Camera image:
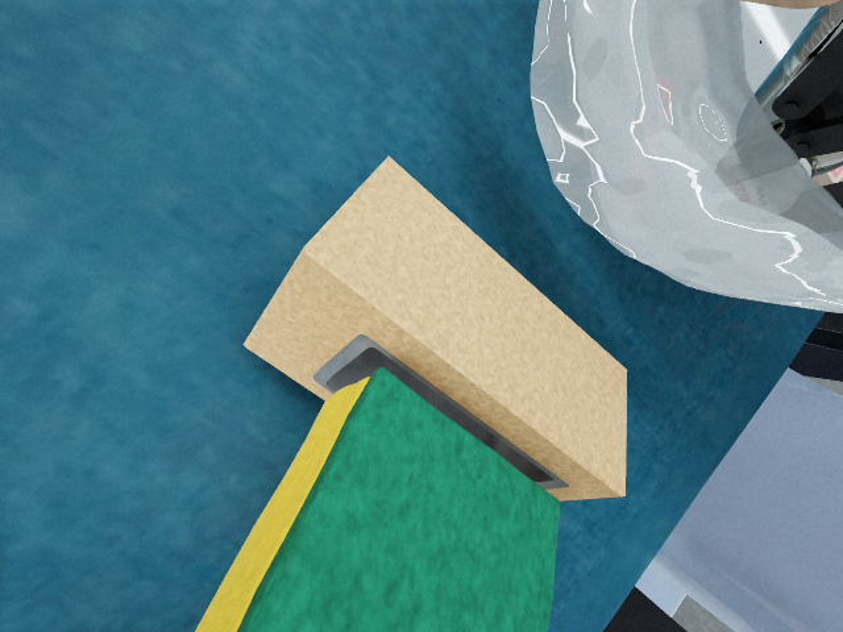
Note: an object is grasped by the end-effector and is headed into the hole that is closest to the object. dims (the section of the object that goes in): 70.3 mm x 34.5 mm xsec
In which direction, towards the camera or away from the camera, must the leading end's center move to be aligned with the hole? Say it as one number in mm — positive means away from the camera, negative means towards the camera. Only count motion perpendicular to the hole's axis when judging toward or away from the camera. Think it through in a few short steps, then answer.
Leading end at [442, 444], hole at [434, 430]
Gap along the axis ≈ 6.5 mm
Pushed straight in, it lands at [448, 426]
Its miss has a component of 9.0 px towards the camera
Scale that way ≈ 1.42 px/mm
Offset = 9.0 / 1.42 = 6.3 mm
Final answer: 6.3

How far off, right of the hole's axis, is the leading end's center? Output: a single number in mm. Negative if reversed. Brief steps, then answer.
Leading end at [442, 444], hole at [434, 430]
Gap along the axis ≈ 6.5 mm
Pushed straight in, it lands at [448, 426]
Its miss has a component of 12.1 px right
Scale that way ≈ 3.17 px/mm
Offset = 12.1 / 3.17 = 3.8 mm
Final answer: 3.8

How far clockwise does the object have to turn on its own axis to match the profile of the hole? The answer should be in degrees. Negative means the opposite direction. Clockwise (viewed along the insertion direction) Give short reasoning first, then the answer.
Across its leading end, its midline runs from [352, 379] to [518, 499]
Matched to the hole, that would run from [350, 381] to [522, 499]
So it's rolled about 3° clockwise
Final answer: -3

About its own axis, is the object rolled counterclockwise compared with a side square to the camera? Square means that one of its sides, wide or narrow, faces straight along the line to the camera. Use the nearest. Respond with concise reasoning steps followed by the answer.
Across its leading end, its midline runs from [352, 379] to [518, 499]
Square to the camera, that would run from [338, 405] to [555, 487]
So it's rolled about 33° clockwise
Final answer: No

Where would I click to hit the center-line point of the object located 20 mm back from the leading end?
[420, 511]

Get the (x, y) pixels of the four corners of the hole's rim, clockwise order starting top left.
[322, 382], [372, 344], [555, 480], [478, 489]

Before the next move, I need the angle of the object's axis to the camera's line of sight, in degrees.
66

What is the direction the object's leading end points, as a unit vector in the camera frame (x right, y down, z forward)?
[0.33, -0.69, 0.64]

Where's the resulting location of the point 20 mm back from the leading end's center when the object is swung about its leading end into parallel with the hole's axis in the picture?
[419, 511]
